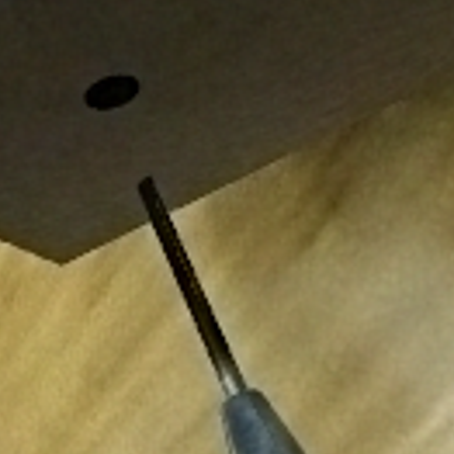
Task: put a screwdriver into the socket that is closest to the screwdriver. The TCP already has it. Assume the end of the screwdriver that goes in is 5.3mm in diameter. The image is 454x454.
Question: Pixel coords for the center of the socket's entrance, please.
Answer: [112, 92]

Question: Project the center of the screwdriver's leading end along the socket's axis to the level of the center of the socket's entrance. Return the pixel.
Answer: [113, 89]

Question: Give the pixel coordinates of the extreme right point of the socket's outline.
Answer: [139, 84]

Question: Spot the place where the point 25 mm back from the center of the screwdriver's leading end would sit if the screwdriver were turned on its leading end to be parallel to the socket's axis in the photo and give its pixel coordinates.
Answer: [224, 426]

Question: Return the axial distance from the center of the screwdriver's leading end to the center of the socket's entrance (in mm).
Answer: 11 mm

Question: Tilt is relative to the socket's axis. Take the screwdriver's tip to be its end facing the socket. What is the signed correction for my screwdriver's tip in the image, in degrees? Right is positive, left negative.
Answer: 4°

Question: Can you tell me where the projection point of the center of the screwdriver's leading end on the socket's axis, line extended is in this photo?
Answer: [142, 184]

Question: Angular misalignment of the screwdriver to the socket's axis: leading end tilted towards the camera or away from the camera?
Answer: Away

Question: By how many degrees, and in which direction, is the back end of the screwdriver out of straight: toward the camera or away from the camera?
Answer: 12°, toward the camera

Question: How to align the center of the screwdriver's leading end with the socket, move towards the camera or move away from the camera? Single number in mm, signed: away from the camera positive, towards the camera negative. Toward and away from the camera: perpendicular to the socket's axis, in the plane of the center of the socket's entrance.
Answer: 0

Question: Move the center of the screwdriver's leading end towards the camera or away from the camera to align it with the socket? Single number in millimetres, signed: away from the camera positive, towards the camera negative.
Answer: 0

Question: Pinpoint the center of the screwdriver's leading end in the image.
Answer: [143, 181]

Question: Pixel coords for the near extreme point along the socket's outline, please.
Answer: [107, 77]

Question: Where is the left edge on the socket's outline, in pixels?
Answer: [84, 101]

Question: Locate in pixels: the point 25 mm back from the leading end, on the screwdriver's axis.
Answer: [241, 401]
